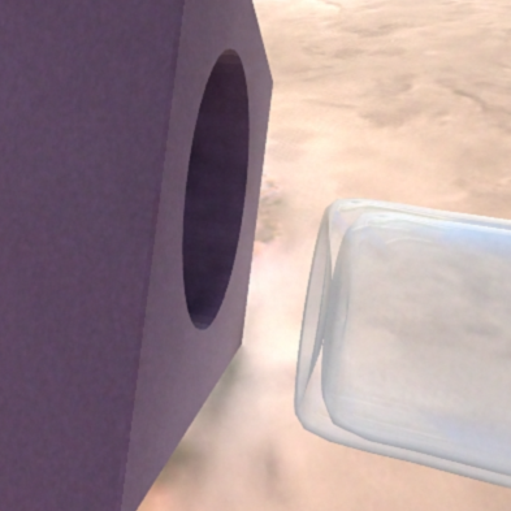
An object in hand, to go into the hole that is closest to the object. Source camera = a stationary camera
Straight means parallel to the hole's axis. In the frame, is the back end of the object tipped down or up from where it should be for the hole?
down

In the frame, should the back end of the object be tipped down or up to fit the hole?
up

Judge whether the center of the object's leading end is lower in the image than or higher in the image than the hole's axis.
Lower

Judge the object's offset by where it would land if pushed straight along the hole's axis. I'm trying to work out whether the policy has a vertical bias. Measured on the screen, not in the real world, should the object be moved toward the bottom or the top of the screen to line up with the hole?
Top

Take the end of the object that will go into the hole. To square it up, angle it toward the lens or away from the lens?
Away from the lens

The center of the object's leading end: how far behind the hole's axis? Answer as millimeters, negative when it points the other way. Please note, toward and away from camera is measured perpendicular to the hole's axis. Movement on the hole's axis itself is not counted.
28.3

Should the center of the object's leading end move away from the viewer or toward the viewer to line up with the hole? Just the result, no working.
Toward
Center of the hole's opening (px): [224, 192]
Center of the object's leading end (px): [310, 306]
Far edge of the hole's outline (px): [243, 207]
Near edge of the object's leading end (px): [317, 322]
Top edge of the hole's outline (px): [241, 62]
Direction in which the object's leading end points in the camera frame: [-0.96, -0.16, 0.24]

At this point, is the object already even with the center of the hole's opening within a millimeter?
No
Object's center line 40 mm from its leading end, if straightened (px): [454, 330]
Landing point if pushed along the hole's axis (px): [228, 292]
